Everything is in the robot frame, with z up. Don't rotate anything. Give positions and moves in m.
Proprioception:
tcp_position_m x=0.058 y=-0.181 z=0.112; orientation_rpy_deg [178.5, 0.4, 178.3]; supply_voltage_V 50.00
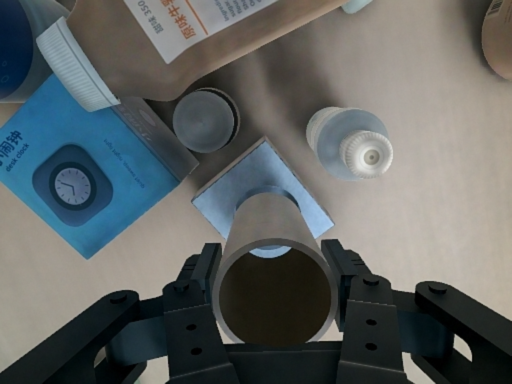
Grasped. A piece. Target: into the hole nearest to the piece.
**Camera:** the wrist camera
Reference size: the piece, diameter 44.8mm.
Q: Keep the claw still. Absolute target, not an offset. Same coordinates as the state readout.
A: x=0.058 y=-0.181 z=0.112
